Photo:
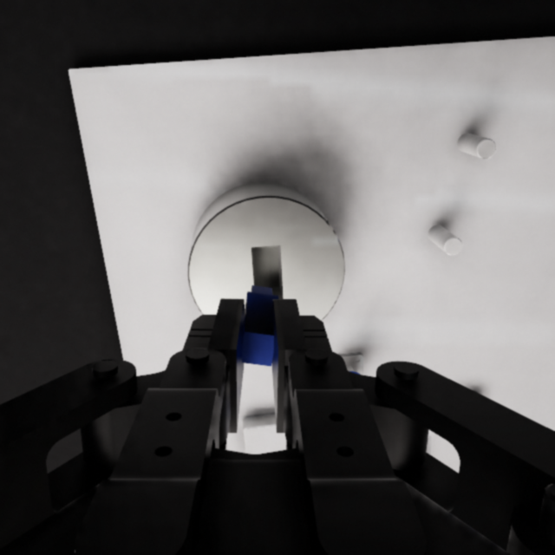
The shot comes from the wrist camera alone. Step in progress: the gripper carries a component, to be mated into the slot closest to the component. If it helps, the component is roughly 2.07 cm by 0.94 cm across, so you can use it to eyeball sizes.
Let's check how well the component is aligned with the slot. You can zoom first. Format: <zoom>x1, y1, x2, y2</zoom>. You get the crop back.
<zoom>150, 210, 320, 380</zoom>
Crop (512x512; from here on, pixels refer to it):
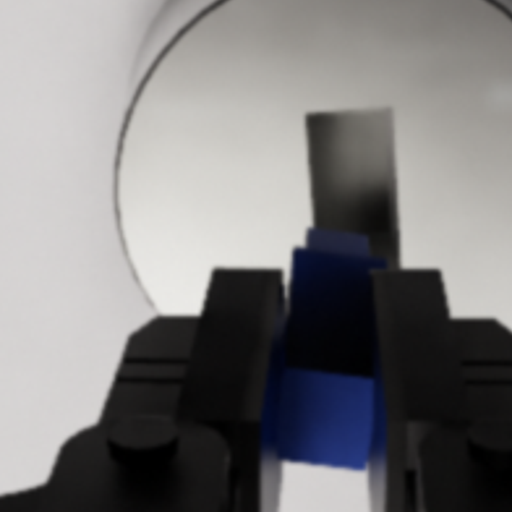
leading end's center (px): [325, 309]
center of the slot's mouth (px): [354, 193]
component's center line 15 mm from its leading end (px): [325, 369]
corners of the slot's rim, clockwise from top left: [304, 113], [392, 106], [401, 270], [316, 277]
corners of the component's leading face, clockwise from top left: [307, 226], [368, 235], [342, 388], [283, 381]
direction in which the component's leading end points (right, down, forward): [-0.04, -0.33, 0.94]
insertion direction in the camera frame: [-0.10, -0.36, 0.93]
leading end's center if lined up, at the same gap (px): [379, 307]
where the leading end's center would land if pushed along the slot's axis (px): [307, 194]
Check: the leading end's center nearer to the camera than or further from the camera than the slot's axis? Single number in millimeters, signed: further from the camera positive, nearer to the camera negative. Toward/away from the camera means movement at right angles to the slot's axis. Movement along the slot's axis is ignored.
-1.0
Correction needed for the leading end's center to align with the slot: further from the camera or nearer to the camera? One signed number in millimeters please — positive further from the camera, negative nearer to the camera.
1.0
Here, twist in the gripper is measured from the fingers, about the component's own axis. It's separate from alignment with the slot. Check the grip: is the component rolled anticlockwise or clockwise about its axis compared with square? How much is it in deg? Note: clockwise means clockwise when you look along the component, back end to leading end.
8.0° clockwise
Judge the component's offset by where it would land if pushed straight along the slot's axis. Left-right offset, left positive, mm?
5.8 mm
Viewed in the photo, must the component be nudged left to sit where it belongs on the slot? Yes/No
No
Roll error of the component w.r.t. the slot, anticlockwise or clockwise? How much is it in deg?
12.2° clockwise
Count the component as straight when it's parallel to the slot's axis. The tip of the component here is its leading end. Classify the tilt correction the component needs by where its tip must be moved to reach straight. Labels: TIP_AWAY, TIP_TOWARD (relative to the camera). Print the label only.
TIP_TOWARD
